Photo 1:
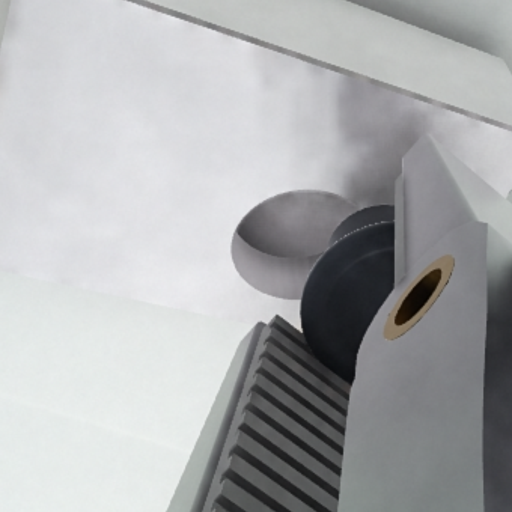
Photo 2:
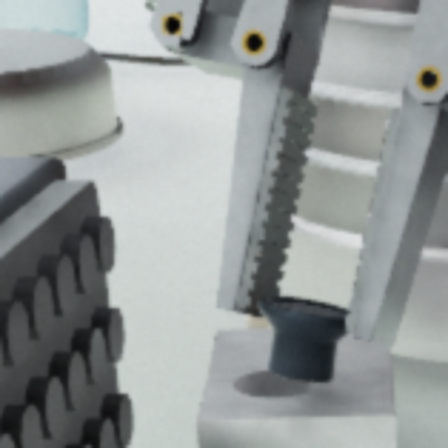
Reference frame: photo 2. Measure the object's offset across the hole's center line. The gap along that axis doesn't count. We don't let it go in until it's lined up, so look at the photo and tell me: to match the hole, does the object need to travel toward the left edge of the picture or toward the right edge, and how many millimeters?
Toward the left edge, 5.8 mm
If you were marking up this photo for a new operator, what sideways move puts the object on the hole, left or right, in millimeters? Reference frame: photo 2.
Left, 5.8 mm
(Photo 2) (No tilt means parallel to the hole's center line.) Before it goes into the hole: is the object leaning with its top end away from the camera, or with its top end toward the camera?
away
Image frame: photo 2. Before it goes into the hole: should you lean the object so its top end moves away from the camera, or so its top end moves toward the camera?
toward
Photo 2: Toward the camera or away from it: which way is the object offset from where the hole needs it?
Toward
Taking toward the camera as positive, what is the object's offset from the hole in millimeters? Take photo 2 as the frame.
9.5 mm
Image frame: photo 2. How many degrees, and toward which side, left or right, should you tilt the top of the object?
12 degrees, left
